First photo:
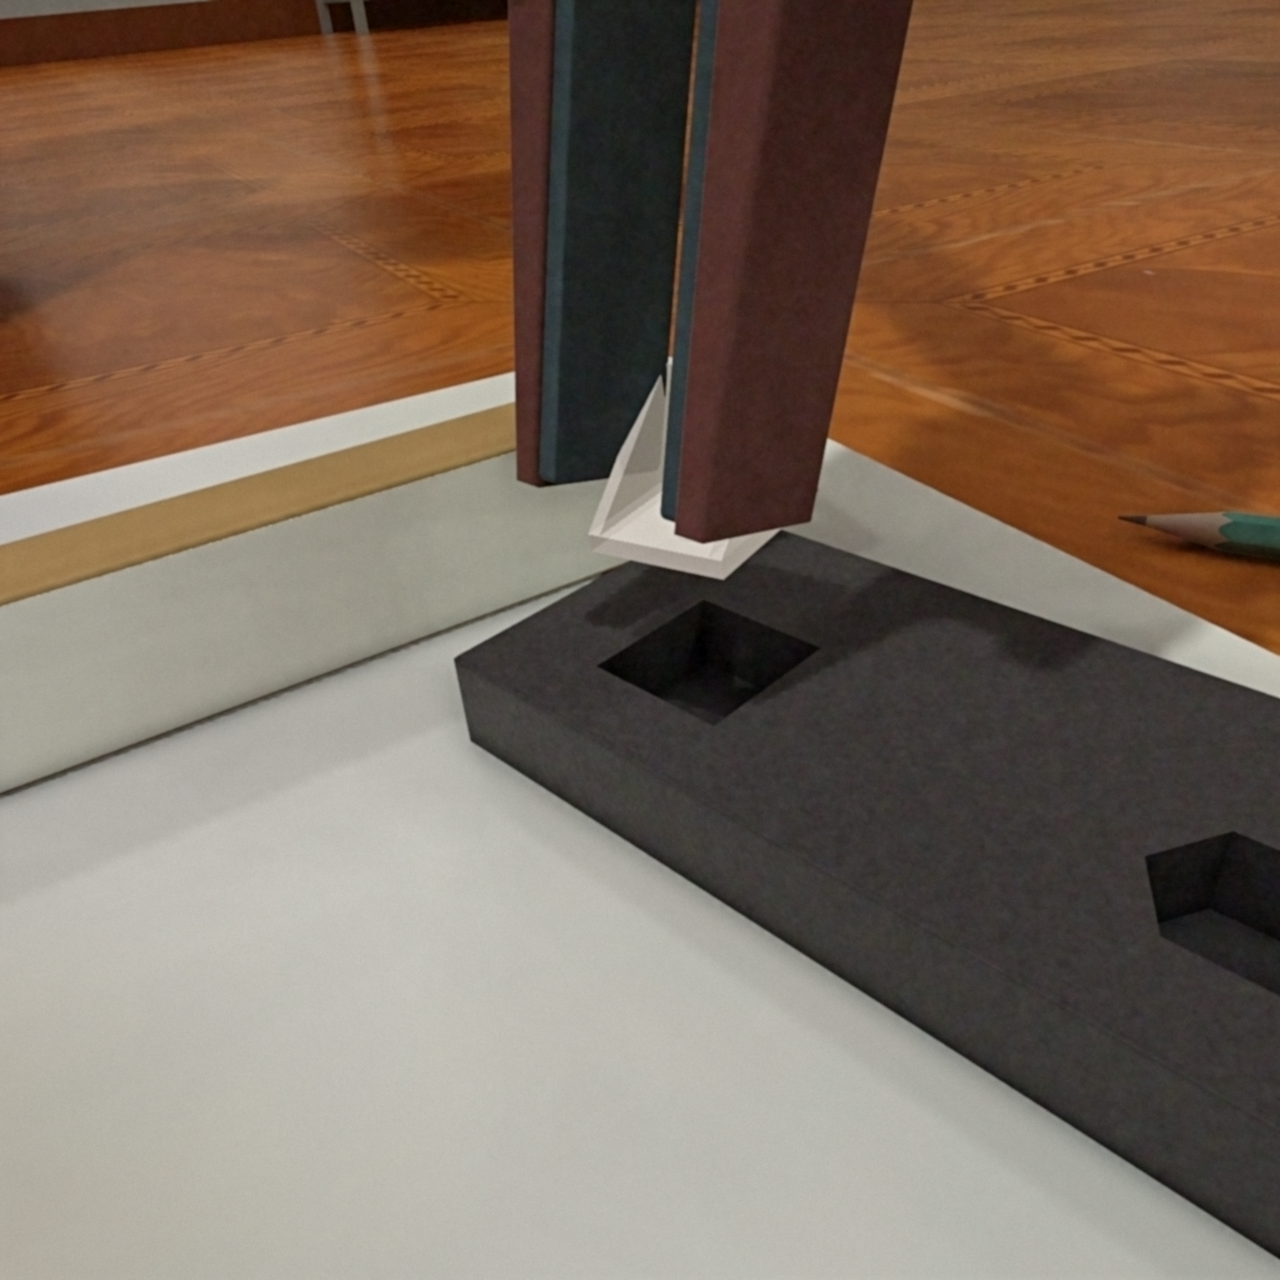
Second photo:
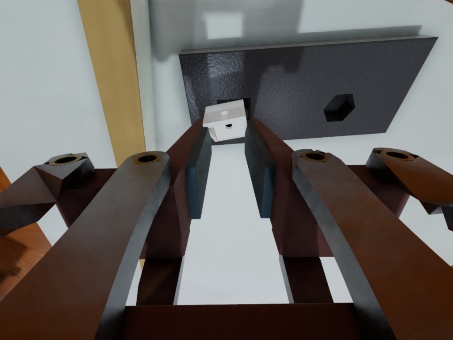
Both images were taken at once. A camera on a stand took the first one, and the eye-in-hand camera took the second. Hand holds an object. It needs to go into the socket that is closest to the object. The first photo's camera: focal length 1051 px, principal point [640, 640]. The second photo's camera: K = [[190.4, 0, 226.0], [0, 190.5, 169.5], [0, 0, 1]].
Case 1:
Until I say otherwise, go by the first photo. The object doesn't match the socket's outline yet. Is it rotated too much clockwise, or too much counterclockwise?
It's rotated too much counterclockwise.

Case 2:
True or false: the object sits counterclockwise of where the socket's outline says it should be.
True.

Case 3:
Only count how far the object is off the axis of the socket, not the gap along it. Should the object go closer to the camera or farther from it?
Closer

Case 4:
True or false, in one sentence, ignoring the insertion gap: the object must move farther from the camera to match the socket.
False, it must not move farther from the camera.

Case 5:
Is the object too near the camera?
No

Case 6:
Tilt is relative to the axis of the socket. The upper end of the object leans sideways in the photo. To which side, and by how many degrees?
Left, 3.8°
